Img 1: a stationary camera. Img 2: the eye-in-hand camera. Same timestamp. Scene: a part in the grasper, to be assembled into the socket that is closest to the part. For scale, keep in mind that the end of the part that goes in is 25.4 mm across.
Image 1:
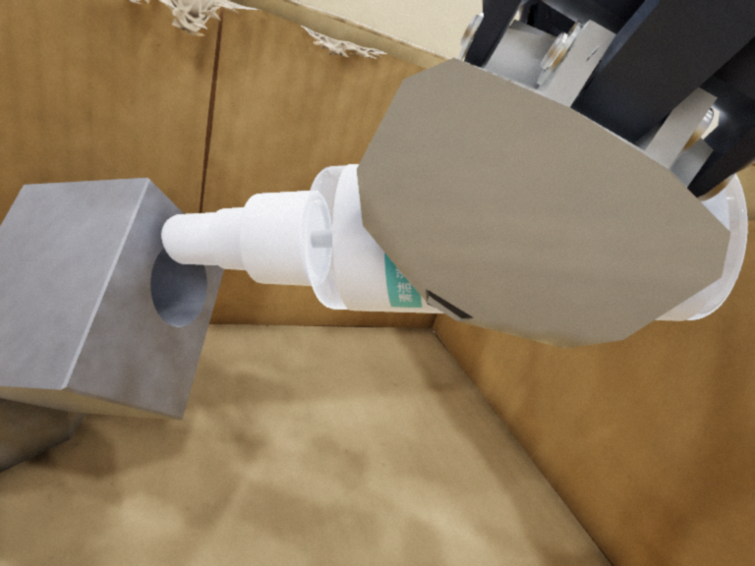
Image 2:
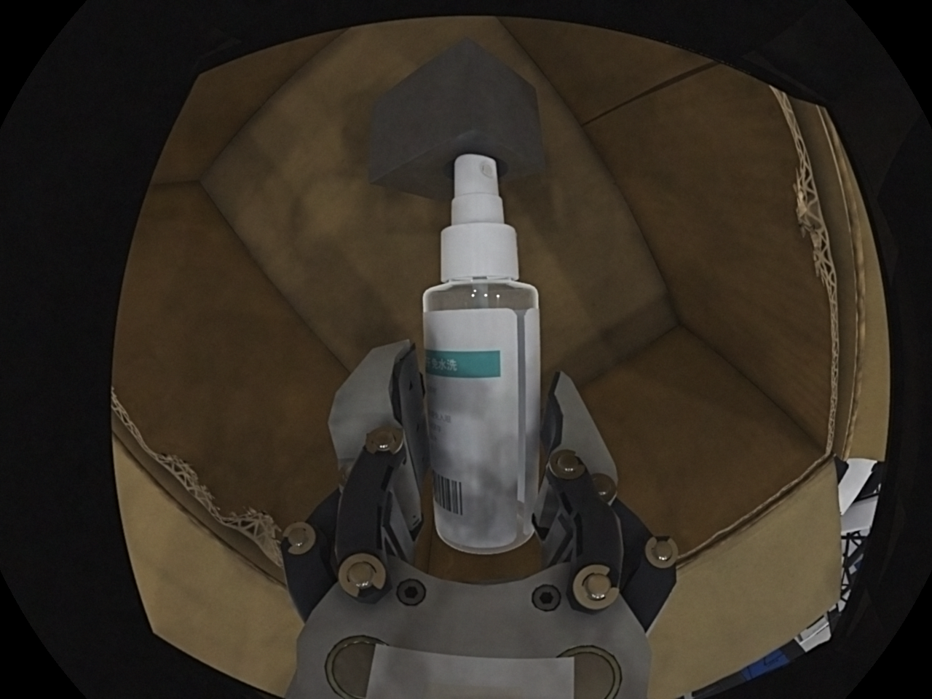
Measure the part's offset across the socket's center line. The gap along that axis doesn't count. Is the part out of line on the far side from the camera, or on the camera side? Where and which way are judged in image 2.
On the camera side, 14.8 mm.

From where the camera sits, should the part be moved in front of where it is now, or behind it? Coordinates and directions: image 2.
behind

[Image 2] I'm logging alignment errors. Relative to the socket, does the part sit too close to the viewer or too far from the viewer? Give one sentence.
It sits too close to the viewer.
